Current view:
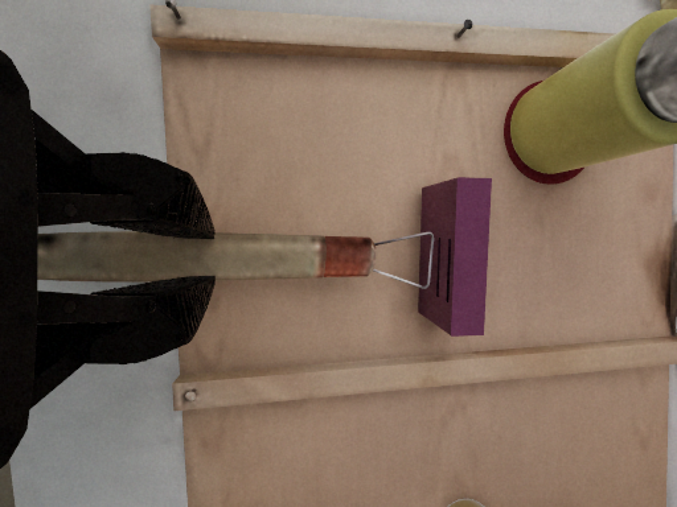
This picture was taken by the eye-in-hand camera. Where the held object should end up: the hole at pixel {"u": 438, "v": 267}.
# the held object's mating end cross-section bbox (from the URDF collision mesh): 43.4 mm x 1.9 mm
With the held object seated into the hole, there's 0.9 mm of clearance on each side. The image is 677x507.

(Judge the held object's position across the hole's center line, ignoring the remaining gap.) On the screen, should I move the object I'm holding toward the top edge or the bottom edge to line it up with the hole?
bottom
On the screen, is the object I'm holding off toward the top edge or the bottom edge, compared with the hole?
top
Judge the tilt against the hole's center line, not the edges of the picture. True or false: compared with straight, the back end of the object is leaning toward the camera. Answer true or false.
true
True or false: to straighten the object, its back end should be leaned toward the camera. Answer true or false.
false
